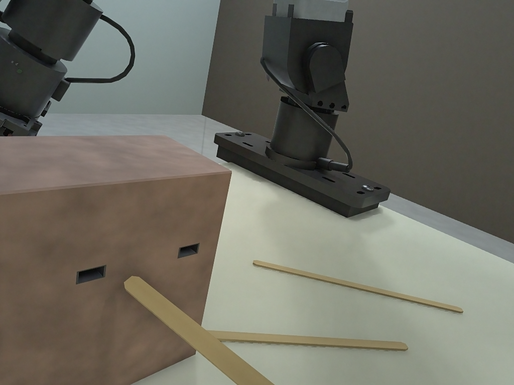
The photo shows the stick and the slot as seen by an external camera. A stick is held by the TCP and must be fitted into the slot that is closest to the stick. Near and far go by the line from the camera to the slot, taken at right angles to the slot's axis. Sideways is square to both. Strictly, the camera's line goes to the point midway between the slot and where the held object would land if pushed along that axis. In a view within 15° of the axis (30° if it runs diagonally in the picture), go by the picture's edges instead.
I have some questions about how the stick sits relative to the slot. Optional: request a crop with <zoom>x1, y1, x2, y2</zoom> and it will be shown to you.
<zoom>40, 190, 200, 350</zoom>
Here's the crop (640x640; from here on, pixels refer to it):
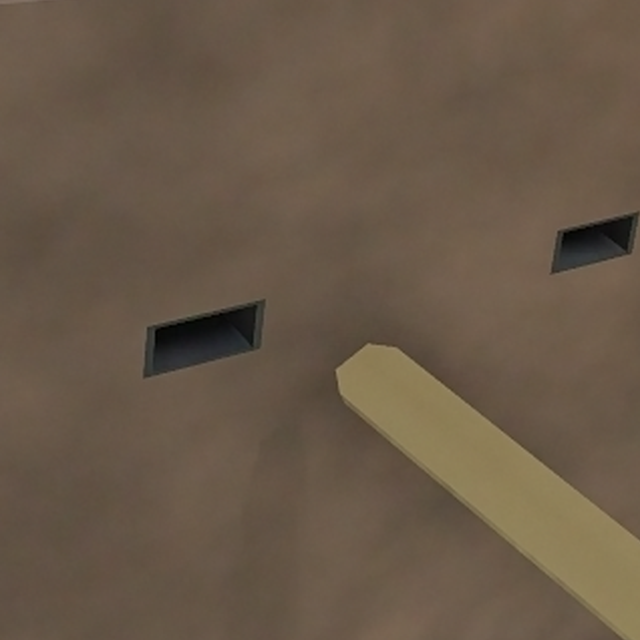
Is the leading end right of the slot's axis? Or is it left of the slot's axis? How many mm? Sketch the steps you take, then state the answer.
Leading end at (354, 361), slot at (205, 338)
Gap along the axis ≈ 8.5 mm
Pushed straight in, it lands at (302, 309)
Its miss has a component of 90.3 px right
Scale that way ≈ 13.28 px/mm
Offset = 90.3 / 13.28 = 6.8 mm
Final answer: Right, 6.8 mm
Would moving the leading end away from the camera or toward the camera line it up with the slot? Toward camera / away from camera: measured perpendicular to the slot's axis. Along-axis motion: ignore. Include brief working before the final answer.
Leading end at (354, 361), slot at (205, 338)
Gap along the axis ≈ 8.5 mm
Pushed straight in, it lands at (302, 309)
Its miss has a component of 42.1 px away from the camera
Scale that way ≈ 9.18 px/mm
Offset = 42.1 / 9.18 = 4.6 mm
Final answer: Toward
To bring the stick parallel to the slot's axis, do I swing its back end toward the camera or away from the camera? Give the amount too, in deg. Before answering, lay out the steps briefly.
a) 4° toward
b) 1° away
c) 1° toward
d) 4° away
Leading end at (354, 361)
20 mm back along its center line: (516, 494)
If it were straight, that would be at (493, 502)
The difference has a component of 11.6 px away from the camera
At about 8.54 px/mm, that's 11.6 / 8.54 = 1.4 mm
Its back end leans asin(1.4 / 20) = 4° that way, so its leading end points toward the camera
Final answer: a
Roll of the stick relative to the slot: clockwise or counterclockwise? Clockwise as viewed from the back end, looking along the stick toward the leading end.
Counterclockwise
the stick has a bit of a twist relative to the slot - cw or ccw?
ccw
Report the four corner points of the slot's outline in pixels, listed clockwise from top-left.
(155, 328), (257, 304), (252, 347), (151, 372)
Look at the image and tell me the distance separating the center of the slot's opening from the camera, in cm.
14.8 cm
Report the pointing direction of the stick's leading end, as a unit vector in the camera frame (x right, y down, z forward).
[-0.75, -0.37, 0.54]
